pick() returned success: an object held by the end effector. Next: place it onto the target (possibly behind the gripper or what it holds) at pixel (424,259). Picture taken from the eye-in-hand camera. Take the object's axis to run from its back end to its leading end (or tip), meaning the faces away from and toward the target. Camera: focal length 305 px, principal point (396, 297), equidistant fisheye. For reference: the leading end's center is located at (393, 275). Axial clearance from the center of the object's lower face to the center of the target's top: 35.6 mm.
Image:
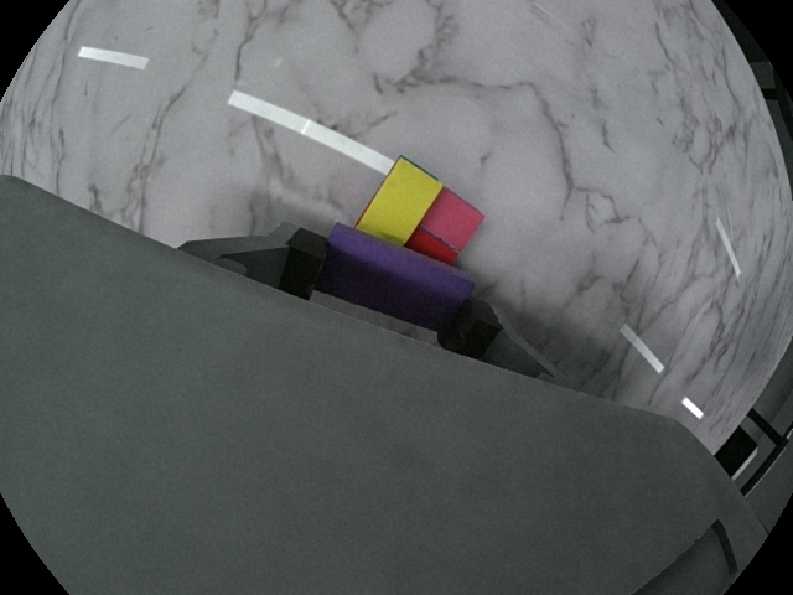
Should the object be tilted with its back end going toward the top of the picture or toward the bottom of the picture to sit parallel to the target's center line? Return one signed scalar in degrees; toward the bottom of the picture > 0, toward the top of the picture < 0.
-8
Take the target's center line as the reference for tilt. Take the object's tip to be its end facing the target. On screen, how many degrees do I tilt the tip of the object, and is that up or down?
8°, down
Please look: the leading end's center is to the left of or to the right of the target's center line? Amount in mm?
14.0 mm left
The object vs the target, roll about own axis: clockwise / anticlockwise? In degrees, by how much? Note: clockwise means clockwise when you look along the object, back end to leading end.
9° anticlockwise
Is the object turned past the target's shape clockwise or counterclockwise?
counterclockwise
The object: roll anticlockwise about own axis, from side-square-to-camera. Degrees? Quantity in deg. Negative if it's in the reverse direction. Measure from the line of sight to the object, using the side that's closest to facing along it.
-27
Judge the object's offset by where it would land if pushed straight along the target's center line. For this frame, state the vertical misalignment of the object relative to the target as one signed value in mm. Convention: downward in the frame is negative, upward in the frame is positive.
+4.4 mm
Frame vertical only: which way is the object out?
Toward the top
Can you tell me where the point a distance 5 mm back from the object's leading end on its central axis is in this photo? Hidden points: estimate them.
(393, 283)
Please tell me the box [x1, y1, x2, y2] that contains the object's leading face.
[315, 220, 470, 322]
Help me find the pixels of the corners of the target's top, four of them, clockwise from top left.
(414, 224), (459, 254), (433, 291), (387, 264)
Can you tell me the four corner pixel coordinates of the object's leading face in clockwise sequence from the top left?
(335, 220), (470, 274), (441, 322), (315, 278)
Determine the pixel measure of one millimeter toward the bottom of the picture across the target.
2.3
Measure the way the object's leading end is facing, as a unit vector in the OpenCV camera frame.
[-0.04, -0.50, 0.86]
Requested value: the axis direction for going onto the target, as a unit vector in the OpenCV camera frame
[-0.04, -0.37, 0.93]
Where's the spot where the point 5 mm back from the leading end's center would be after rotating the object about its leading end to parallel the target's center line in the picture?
(393, 281)
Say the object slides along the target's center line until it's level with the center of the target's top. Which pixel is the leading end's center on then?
(390, 249)
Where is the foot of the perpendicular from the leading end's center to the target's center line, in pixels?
(438, 288)
